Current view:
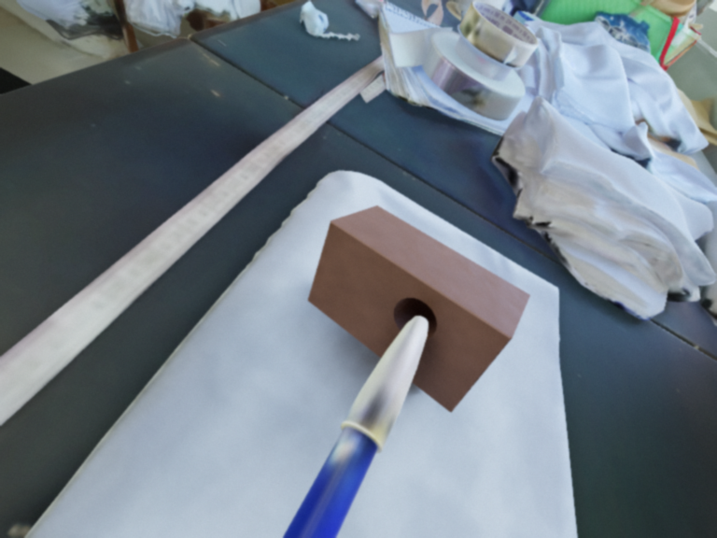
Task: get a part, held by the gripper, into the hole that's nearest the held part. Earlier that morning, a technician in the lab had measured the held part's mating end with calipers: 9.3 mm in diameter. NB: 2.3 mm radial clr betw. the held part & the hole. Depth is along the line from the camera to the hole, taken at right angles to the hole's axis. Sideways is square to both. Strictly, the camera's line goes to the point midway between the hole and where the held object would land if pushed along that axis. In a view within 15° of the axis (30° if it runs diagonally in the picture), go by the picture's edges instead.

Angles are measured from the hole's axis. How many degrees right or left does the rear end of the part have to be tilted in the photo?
12.5° left.
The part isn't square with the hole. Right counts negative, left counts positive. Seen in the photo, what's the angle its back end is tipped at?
-12.5°
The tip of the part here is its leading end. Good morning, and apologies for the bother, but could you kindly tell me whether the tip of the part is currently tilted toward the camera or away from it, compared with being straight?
Toward
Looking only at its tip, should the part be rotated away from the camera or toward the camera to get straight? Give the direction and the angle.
Away from the camera, 12.9°
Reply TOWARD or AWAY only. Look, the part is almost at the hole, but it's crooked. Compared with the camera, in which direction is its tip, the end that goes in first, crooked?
TOWARD
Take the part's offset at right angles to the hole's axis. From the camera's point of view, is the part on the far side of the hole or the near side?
The near side
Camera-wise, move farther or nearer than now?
Farther
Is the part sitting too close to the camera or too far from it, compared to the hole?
Too close
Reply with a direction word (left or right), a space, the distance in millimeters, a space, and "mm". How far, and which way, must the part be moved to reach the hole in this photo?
left 2 mm
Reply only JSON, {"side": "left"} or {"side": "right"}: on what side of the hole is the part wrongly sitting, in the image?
{"side": "right"}
